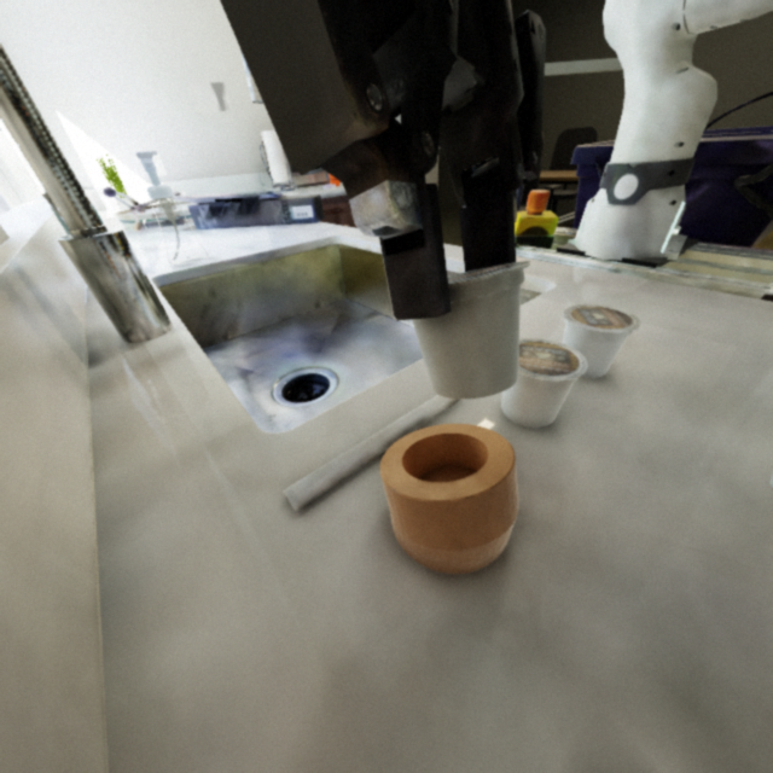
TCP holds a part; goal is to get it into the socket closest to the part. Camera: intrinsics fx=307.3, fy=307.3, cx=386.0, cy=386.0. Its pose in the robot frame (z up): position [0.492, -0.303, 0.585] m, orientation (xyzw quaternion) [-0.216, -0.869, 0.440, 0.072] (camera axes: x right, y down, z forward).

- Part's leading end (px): (473, 382)
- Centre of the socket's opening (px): (443, 454)
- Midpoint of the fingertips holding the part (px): (462, 309)
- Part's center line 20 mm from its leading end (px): (467, 338)
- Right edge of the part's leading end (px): (517, 375)
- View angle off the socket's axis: 57°
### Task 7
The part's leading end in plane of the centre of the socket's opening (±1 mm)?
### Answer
No
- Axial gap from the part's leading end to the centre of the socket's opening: 34.4 mm
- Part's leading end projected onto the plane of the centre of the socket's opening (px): (481, 449)
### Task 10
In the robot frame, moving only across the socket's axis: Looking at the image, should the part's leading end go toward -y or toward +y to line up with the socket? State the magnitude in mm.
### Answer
7.8 mm -y
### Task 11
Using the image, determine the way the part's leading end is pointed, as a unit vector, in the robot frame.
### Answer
[-0.01, 0.33, -0.95]
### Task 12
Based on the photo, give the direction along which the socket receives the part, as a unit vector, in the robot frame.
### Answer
[0.00, 0.33, -0.94]
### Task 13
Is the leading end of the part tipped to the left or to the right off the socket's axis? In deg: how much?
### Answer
0°
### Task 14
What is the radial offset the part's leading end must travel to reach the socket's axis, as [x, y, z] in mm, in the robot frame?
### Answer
[16.0, -7.8, -2.8]
